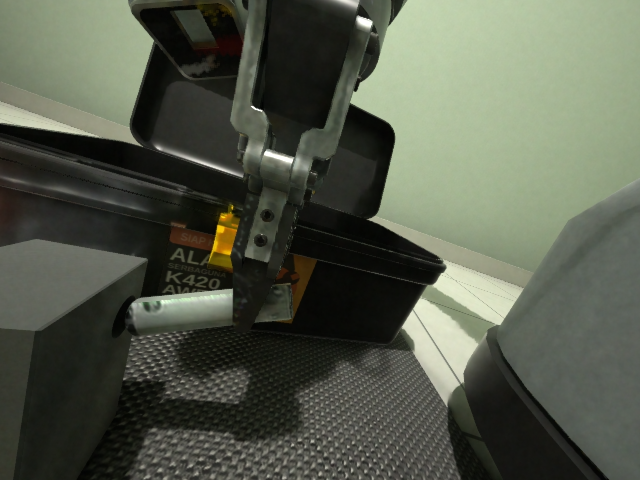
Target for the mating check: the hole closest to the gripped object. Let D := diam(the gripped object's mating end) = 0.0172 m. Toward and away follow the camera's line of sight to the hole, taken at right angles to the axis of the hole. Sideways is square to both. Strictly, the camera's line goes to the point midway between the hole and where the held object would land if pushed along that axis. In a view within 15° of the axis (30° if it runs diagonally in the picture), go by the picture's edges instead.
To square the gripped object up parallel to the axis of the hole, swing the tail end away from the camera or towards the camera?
away

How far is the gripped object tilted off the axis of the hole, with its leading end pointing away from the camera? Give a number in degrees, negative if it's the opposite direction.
21

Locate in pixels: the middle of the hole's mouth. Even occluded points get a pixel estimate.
(124,316)

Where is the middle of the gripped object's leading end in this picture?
(138,316)

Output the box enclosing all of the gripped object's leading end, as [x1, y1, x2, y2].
[123, 298, 150, 336]

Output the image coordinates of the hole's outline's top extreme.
(133,295)

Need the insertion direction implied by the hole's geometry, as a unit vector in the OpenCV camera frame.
[-0.91, -0.24, -0.34]

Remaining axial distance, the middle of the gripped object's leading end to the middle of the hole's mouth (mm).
5.3 mm

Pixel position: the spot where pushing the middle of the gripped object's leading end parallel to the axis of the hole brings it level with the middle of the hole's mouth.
(124,315)
